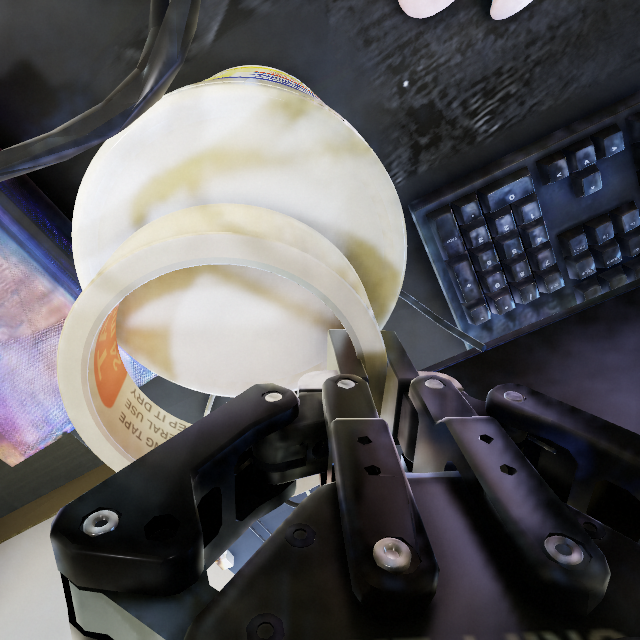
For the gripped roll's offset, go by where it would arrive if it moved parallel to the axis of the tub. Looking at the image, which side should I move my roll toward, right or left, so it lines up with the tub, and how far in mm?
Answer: Right, 0.8 mm
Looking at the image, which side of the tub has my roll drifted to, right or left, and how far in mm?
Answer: Left, 0.8 mm
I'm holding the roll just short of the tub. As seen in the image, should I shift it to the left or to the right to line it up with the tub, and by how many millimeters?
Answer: To the right, 0.8 mm
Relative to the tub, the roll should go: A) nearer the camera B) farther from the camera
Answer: A
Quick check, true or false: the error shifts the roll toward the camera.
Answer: False
